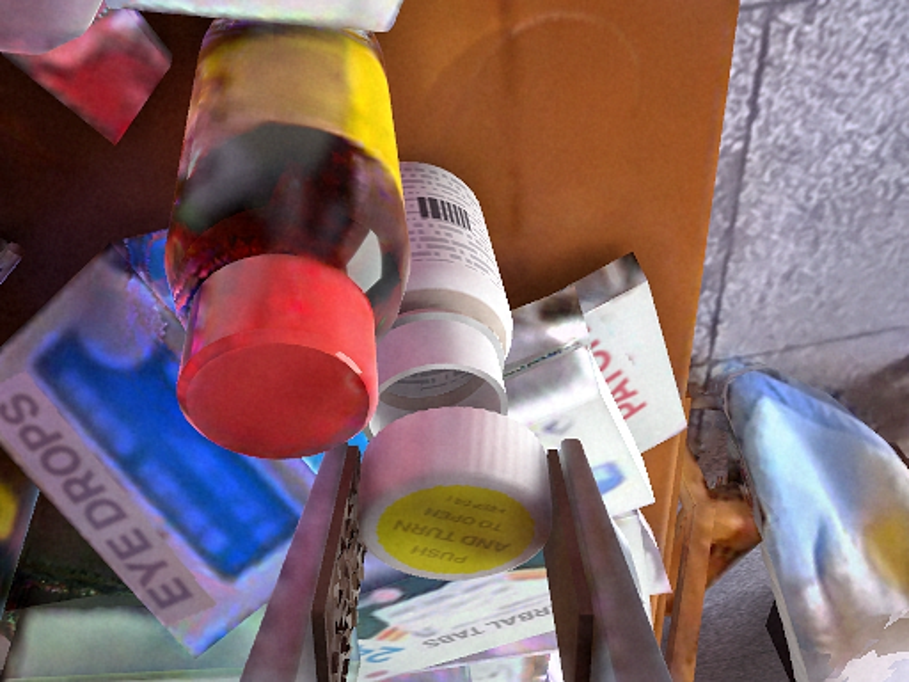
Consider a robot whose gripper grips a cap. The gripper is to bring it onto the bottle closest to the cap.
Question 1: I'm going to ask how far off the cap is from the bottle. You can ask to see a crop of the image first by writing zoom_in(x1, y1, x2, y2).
zoom_in(310, 280, 640, 610)
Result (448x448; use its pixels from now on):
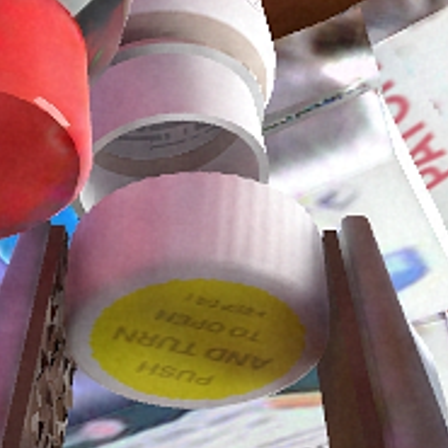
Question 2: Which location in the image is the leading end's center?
[196, 256]
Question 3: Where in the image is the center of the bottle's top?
[170, 184]
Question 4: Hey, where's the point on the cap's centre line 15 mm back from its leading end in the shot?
[197, 343]
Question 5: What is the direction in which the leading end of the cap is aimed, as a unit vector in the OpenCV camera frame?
[-0.01, -0.69, 0.72]
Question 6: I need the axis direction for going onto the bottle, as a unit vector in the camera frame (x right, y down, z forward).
[-0.14, -0.69, 0.71]
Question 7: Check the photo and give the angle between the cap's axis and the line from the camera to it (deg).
53°
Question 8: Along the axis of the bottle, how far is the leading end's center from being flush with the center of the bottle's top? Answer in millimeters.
12.3 mm
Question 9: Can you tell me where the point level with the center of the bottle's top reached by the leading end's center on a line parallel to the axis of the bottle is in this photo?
[185, 192]
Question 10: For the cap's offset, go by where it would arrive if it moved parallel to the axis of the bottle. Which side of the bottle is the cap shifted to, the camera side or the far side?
The far side, 2.6 mm.
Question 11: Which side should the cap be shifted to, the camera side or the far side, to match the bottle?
The camera side, 2.6 mm.
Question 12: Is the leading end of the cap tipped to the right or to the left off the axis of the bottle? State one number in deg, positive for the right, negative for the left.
+7
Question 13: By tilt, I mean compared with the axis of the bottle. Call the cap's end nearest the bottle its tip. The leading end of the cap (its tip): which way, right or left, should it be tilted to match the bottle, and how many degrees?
Left, 7°
